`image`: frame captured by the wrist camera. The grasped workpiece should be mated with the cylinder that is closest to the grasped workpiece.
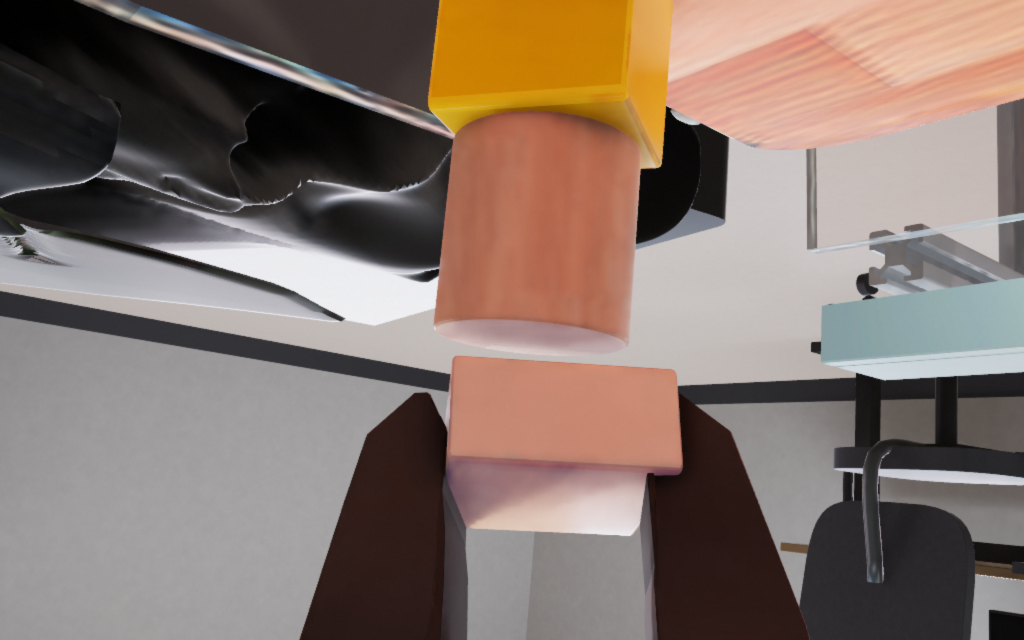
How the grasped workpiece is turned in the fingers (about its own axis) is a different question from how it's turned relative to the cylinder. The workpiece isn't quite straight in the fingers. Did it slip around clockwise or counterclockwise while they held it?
It slipped around clockwise, 10.7 degrees.
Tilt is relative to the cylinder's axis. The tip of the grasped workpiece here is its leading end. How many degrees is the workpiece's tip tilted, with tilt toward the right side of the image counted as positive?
-4.3°
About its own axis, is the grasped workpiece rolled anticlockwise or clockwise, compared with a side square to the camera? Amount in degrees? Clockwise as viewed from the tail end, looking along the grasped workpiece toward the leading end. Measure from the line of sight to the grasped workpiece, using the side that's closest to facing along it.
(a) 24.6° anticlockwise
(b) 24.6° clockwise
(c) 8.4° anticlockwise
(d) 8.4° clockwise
d
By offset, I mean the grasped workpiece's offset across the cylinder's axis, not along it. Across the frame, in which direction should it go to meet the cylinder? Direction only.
left
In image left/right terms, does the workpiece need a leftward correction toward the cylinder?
Yes
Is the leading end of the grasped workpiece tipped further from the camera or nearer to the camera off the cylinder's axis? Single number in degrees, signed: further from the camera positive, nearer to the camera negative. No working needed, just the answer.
19.1
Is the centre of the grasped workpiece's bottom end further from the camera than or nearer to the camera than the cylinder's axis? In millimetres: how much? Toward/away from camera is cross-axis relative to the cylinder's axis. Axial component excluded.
nearer, 0.6 mm
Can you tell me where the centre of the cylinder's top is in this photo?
(530, 339)
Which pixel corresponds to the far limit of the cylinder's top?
(530, 355)
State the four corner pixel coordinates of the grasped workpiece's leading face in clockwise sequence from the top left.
(452, 351), (677, 365), (628, 448), (442, 438)
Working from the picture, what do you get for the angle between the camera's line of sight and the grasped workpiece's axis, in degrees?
65.4°
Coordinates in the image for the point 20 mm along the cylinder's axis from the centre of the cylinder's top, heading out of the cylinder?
(518, 476)
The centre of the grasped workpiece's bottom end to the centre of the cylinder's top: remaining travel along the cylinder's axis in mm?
9.5 mm
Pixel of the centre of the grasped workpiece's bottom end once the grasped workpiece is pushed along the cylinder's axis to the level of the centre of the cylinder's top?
(555, 341)
